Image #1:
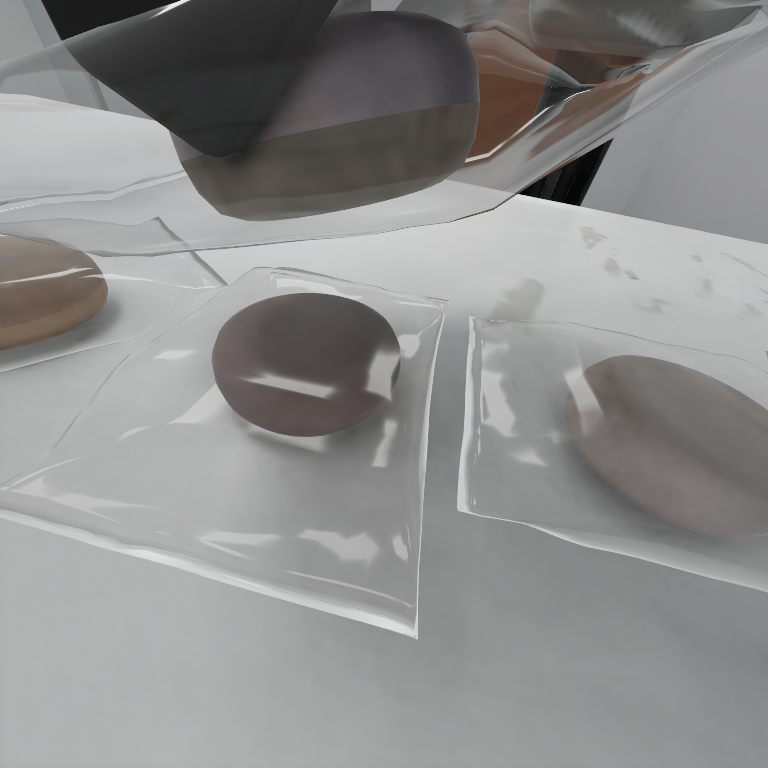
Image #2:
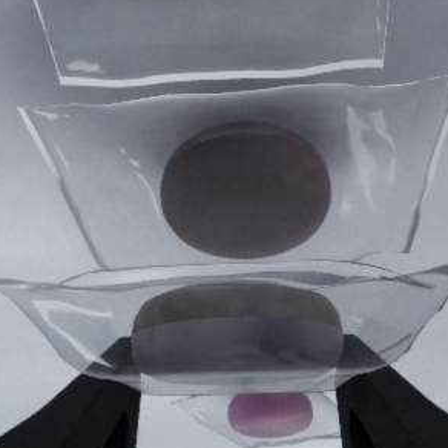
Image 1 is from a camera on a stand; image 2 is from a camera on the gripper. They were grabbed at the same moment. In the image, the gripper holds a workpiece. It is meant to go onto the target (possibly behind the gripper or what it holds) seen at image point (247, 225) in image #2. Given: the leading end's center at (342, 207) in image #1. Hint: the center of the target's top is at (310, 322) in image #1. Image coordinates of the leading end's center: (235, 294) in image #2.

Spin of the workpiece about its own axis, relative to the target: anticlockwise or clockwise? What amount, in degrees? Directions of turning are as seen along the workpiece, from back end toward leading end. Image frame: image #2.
2 degrees clockwise

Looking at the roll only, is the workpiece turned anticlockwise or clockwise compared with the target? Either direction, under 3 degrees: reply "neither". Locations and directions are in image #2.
neither

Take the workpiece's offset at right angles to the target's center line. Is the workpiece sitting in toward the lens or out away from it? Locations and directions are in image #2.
in

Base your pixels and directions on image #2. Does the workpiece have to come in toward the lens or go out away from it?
out

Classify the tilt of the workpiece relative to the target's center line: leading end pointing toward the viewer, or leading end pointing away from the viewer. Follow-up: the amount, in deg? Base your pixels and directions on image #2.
16 degrees toward
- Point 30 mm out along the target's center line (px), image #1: (297, 141)
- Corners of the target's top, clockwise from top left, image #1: (106, 364), (259, 260), (435, 296), (406, 438)
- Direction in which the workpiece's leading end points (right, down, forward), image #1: [0.15, 0.76, 0.63]
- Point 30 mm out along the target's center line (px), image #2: (252, 342)
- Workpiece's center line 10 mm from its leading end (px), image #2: (236, 343)
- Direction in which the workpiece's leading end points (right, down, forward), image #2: [-0.02, -0.95, 0.32]
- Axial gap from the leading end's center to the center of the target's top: 22.0 mm
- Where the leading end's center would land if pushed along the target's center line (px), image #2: (233, 210)
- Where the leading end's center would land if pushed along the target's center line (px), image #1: (341, 321)
